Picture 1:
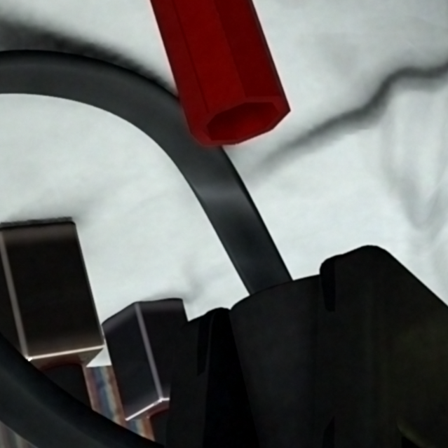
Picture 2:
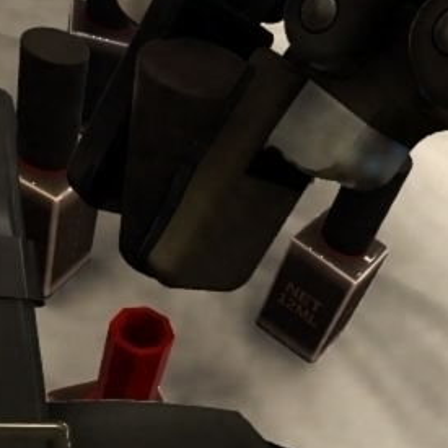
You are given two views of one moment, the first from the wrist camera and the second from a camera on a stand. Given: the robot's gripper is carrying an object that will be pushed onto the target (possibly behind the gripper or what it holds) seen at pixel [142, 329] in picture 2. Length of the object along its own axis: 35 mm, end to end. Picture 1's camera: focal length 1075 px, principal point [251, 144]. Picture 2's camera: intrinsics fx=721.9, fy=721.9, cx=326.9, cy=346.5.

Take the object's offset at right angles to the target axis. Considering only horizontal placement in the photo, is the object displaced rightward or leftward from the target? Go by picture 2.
It's displaced rightward.
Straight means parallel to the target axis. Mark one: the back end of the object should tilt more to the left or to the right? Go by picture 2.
right
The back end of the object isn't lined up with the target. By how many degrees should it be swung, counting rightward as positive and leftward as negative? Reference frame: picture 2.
+4°
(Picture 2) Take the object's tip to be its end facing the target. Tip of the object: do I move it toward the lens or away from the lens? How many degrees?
Away from the lens, 3°
